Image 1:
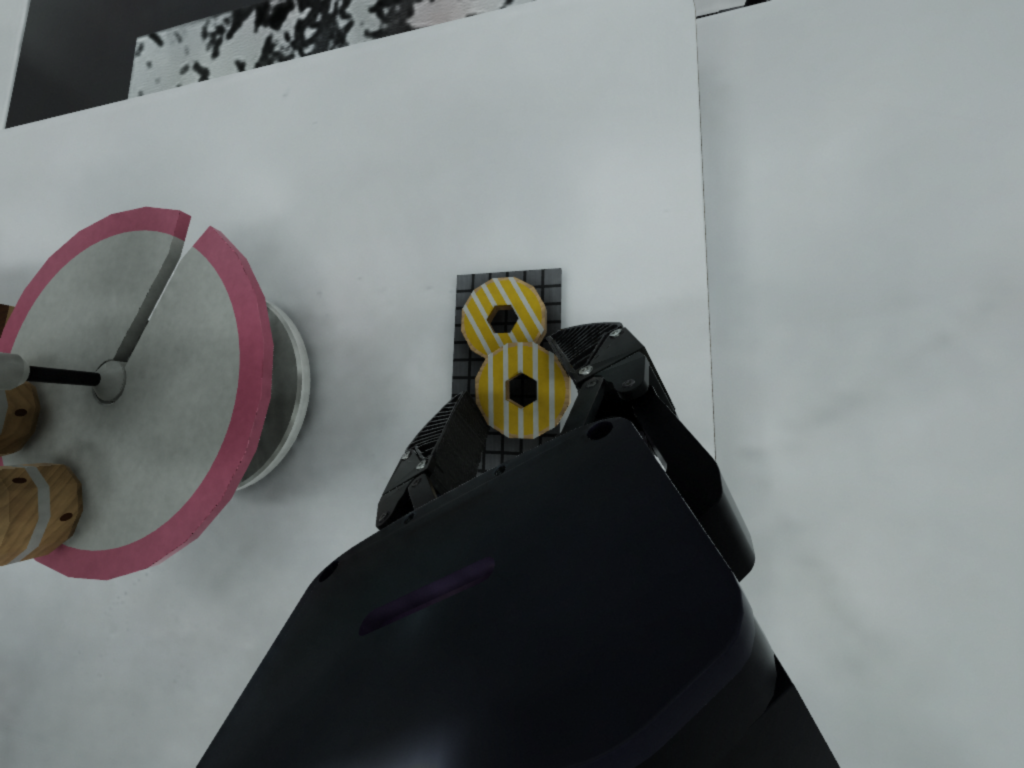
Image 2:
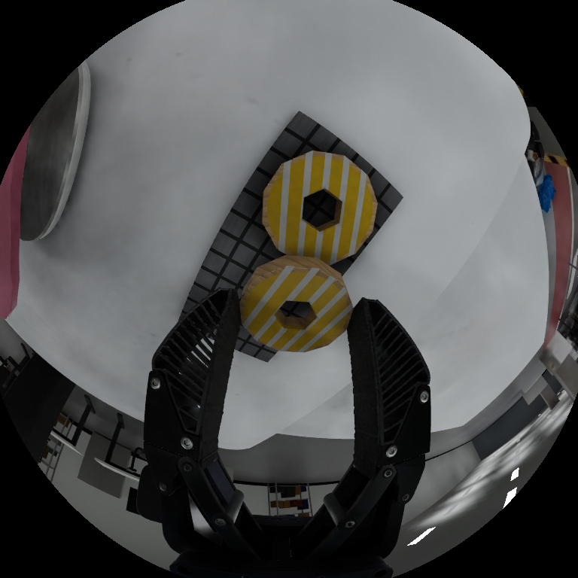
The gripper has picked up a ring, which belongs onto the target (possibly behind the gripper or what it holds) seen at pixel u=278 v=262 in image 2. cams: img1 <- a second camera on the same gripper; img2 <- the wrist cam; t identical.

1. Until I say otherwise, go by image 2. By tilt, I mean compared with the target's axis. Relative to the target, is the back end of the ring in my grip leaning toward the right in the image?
No
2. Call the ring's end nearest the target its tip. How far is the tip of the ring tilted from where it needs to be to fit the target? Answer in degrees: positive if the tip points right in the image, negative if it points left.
+7°
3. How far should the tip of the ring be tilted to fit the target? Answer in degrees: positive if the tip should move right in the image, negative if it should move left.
-7°
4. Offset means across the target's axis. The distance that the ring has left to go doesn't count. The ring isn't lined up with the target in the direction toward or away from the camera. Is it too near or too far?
Too far
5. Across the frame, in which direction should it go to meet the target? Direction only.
left
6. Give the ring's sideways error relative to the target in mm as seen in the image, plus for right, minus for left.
+6 mm
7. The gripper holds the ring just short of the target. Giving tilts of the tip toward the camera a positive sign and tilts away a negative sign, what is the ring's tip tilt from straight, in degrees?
+4°
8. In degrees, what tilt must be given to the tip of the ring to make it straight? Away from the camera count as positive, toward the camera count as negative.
+4°
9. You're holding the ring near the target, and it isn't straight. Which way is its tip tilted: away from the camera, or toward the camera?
toward
